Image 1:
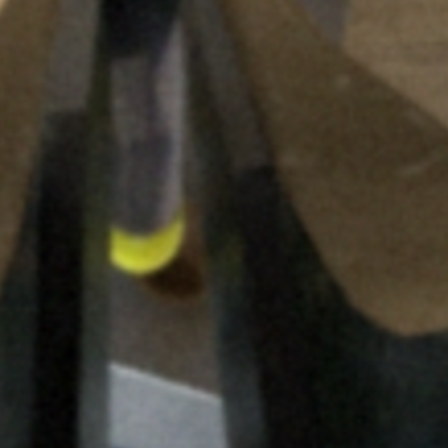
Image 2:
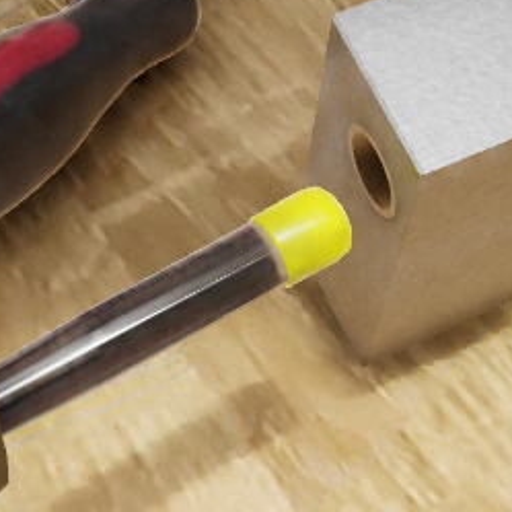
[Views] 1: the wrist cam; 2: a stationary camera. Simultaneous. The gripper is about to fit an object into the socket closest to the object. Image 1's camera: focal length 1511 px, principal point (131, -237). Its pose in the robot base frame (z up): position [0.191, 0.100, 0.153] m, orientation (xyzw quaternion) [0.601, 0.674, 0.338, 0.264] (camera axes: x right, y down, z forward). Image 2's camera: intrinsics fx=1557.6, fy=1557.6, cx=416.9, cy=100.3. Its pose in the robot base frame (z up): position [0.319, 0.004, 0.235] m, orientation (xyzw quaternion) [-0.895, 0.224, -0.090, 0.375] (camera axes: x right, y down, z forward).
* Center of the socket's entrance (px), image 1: (177, 252)
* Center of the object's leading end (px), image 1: (140, 236)
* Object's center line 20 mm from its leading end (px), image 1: (140, 167)
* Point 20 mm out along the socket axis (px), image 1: (201, 187)
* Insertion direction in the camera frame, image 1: [-0.12, 0.63, 0.76]
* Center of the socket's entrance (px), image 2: (371, 171)
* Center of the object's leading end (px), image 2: (336, 215)
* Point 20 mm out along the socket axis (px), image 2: (238, 224)
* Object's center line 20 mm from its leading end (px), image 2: (206, 287)
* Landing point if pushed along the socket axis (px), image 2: (391, 193)
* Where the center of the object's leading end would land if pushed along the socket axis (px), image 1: (132, 262)

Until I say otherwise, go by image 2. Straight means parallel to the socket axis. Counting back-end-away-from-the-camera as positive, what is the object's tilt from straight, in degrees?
-4.5 degrees

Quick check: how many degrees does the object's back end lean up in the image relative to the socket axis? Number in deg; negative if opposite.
-6.0

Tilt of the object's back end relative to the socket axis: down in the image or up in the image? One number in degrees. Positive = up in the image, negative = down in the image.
-6.0

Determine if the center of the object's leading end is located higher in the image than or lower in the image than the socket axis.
Lower

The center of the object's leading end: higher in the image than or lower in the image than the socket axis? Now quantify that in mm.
3.8 mm lower

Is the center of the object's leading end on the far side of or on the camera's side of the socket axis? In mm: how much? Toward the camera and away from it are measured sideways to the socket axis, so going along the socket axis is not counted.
4.8 mm to the camera's side

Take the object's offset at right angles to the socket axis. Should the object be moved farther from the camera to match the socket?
Yes

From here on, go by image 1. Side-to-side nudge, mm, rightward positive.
5.1 mm

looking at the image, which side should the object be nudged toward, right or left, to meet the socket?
right

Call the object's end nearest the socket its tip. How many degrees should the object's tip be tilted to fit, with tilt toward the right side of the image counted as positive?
-7.0°
